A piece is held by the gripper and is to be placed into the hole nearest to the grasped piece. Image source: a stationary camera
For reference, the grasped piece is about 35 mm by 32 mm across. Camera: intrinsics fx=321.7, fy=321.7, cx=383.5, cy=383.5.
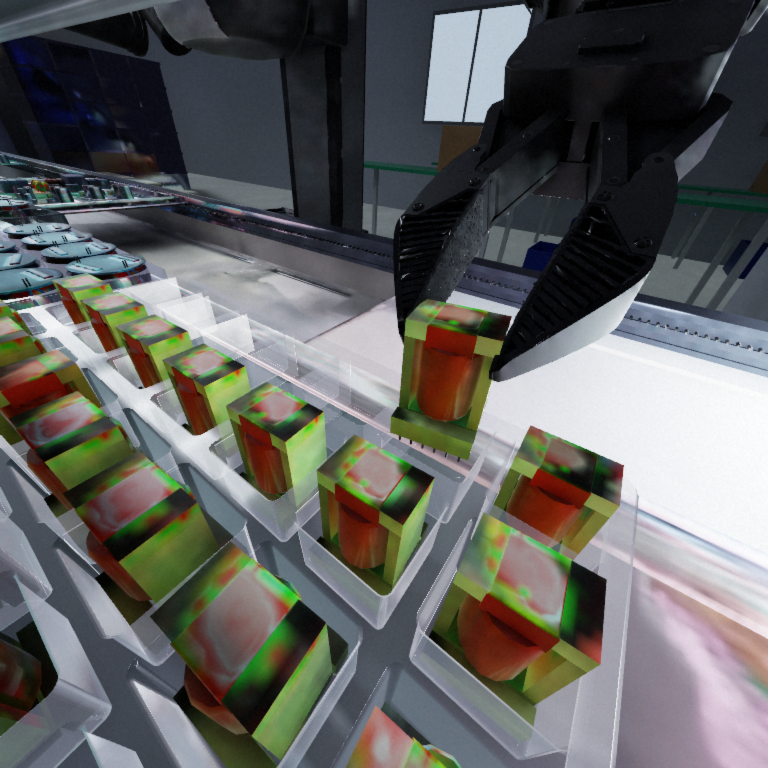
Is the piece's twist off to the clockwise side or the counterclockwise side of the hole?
counterclockwise
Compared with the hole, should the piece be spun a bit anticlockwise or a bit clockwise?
clockwise
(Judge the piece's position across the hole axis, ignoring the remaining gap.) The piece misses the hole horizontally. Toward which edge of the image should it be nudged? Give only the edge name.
right
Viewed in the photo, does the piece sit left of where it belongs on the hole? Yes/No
Yes
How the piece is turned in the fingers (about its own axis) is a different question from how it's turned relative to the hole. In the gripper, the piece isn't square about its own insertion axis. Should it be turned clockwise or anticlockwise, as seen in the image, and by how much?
clockwise, 11°
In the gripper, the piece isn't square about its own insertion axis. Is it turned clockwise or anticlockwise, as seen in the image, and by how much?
anticlockwise, 11°
